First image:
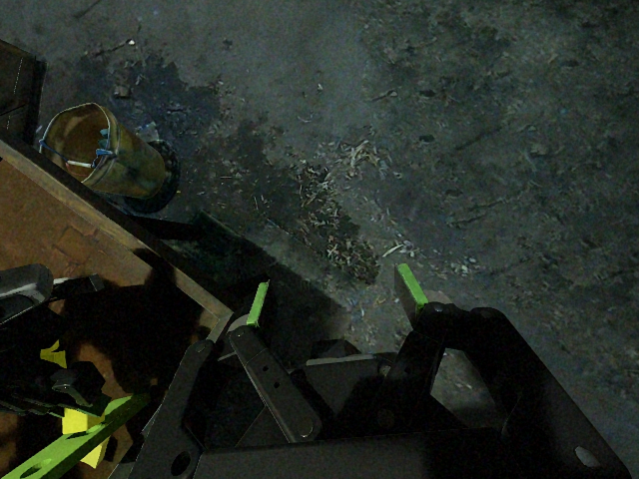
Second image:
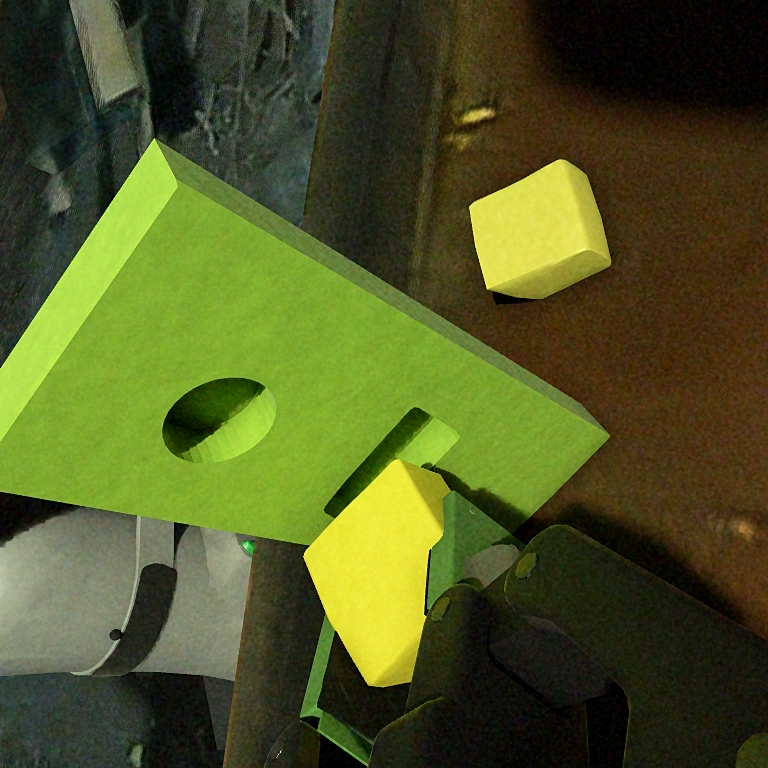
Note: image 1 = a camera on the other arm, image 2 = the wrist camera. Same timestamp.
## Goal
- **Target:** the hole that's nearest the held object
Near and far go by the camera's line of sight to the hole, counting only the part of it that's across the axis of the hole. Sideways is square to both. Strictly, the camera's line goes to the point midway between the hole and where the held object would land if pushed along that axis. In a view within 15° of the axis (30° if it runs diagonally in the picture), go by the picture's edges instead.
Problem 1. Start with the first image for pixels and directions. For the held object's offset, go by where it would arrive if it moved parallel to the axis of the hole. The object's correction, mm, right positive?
1.4 mm
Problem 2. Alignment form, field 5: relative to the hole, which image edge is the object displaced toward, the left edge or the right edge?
Left edge
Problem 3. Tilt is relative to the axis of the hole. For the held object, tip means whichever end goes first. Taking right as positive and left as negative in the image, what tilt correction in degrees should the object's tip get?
5°
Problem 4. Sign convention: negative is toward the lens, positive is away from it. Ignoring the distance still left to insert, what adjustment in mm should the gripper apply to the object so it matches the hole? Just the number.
9.6
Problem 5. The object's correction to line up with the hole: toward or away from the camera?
Away
